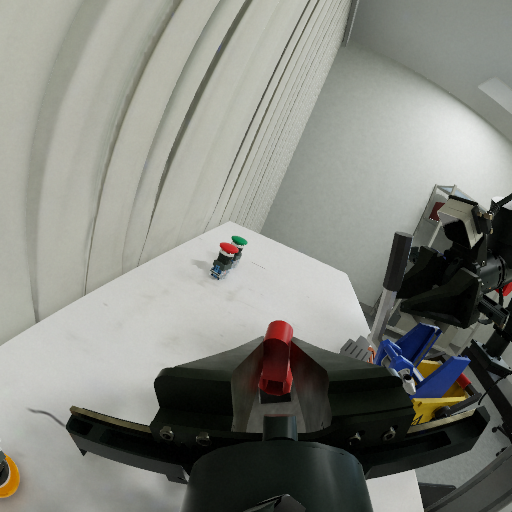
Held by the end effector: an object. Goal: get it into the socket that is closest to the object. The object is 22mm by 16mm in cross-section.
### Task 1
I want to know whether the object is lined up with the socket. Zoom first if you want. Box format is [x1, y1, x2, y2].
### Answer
[210, 310, 330, 430]
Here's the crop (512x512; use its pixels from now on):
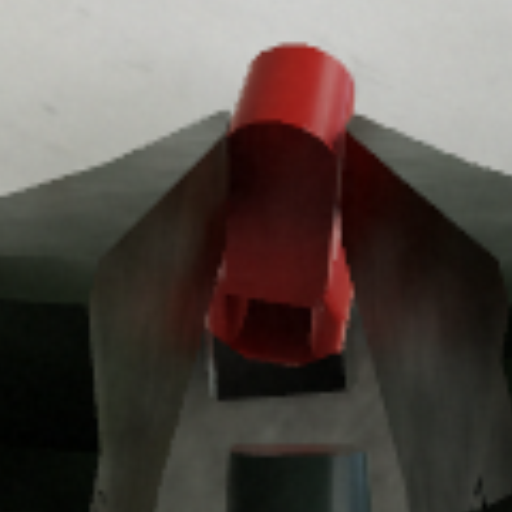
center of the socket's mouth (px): (280, 343)
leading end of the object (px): (281, 328)
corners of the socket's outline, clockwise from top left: (204, 297), (347, 285), (358, 389), (210, 401)
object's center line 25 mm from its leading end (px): (285, 238)
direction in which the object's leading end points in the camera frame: [0.02, 0.89, 0.46]
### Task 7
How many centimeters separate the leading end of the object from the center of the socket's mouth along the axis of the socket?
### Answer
Unclear when looking along the axis: roughly 0.00 to 1.00 cm. A look from the side would settle it.
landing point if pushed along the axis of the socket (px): (281, 332)
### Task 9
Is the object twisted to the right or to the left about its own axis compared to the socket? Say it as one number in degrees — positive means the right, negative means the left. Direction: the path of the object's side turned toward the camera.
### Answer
-16
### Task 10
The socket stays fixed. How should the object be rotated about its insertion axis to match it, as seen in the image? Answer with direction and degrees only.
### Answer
counterclockwise 16 degrees
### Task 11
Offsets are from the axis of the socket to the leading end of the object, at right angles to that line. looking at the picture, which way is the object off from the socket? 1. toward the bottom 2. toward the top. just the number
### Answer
2
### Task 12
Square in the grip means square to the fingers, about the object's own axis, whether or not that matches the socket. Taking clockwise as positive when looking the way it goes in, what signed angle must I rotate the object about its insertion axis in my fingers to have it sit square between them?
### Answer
-11°
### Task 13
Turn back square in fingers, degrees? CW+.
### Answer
-11°
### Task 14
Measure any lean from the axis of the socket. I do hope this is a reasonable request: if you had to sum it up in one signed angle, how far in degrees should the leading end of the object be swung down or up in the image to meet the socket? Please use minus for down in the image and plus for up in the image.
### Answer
+23°
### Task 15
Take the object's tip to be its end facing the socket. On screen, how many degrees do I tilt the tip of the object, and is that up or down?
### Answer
23°, up
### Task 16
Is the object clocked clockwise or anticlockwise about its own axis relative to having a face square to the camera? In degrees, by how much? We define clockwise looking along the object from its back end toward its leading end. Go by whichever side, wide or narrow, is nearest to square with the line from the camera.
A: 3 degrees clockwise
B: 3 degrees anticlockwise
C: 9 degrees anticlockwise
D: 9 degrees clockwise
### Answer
D
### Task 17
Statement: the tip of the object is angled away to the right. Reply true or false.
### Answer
false
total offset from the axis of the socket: 0.20 cm
